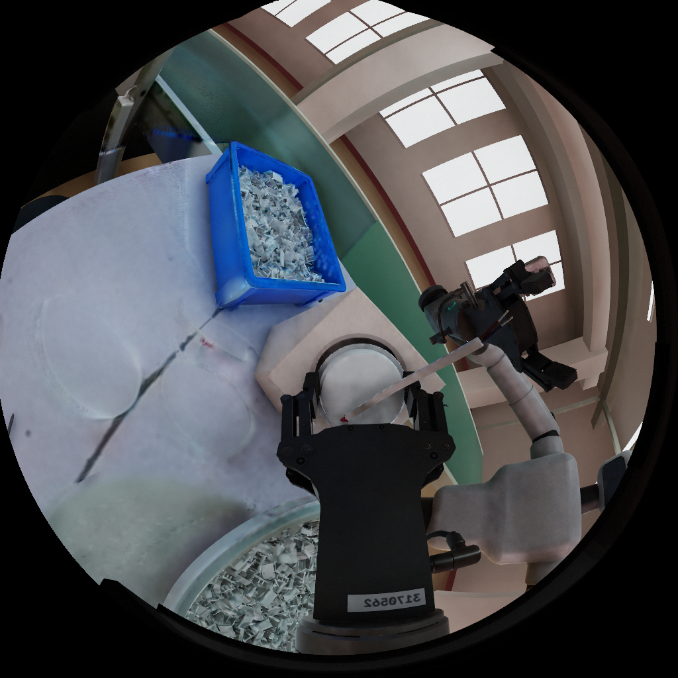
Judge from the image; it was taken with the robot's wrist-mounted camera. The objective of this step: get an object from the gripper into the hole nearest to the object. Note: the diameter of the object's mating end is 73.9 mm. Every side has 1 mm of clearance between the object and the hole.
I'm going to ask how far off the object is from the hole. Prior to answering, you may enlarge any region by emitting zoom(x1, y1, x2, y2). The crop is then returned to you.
zoom(240, 300, 530, 590)
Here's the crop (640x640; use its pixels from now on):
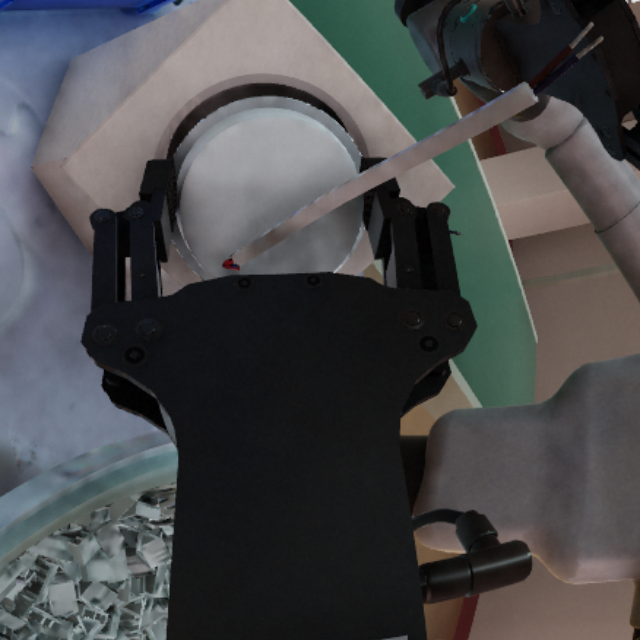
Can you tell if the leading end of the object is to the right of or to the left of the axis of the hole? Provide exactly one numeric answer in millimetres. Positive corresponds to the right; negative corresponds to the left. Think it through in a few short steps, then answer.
Leading end at [268, 200], hole at [262, 185]
Gap along the axis ≈ 8.7 mm
Pushed straight in, it lands at [267, 192]
Its miss has a component of 4.0 px to the right
Scale that way ≈ 2.7 px/mm
Offset = 4.0 / 2.7 = 1.5 mm
=> 1.5
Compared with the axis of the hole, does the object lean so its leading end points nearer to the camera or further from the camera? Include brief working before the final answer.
If it were straight, the object would be seen about 19° from end-on
It's seen about 9° from end-on
Its rear end leans 19 - 9 = 10° nearer to the camera, so its leading end points further from the camera
=> Further
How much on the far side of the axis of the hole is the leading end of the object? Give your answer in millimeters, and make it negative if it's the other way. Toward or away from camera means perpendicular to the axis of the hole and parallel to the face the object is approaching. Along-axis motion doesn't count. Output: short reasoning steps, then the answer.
Leading end at [268, 200], hole at [262, 185]
Gap along the axis ≈ 8.7 mm
Pushed straight in, it lands at [267, 192]
Its miss has a component of 8.2 px further from the camera
Scale that way ≈ 2.56 px/mm
Offset = 8.2 / 2.56 = 3.2 mm
=> 3.2
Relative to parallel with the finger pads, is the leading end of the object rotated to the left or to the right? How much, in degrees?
Left, 1°
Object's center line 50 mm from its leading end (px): [283, 226]
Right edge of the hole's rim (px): [363, 171]
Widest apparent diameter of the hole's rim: 203 px
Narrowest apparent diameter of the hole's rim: 192 px
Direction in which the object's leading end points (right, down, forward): [0.01, 0.08, 1.00]
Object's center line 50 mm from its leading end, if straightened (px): [275, 260]
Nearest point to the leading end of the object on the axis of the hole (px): [262, 192]
